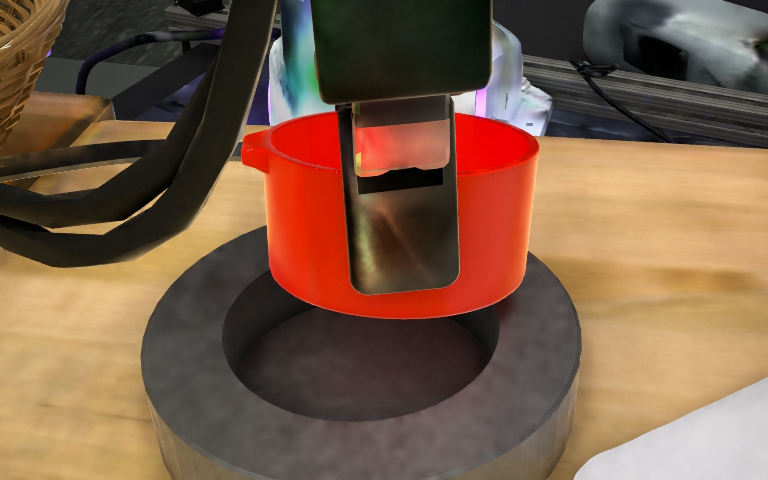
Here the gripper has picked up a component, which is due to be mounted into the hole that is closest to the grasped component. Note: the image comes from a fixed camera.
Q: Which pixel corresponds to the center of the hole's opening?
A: (360, 322)
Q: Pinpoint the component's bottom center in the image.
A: (397, 268)
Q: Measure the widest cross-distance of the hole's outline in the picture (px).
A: 277 px
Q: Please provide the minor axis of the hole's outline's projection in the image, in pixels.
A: 177 px
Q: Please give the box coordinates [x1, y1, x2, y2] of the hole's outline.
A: [222, 244, 499, 420]
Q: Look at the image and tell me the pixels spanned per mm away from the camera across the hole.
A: 2.7
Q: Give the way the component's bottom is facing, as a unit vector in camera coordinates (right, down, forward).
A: [-0.02, 0.94, 0.34]
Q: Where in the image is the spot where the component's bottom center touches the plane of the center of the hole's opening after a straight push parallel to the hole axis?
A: (397, 297)
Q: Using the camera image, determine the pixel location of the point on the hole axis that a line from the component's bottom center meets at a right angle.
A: (359, 293)
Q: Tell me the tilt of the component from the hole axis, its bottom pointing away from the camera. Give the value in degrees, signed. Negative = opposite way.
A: -14
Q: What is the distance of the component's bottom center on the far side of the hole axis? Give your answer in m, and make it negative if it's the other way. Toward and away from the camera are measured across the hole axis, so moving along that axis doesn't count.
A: 0.0086
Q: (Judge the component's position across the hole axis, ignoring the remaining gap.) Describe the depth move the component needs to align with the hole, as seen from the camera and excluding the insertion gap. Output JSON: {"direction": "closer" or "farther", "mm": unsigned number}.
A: {"direction": "closer", "mm": 8.6}
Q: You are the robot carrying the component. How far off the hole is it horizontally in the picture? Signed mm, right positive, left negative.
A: +9.0 mm
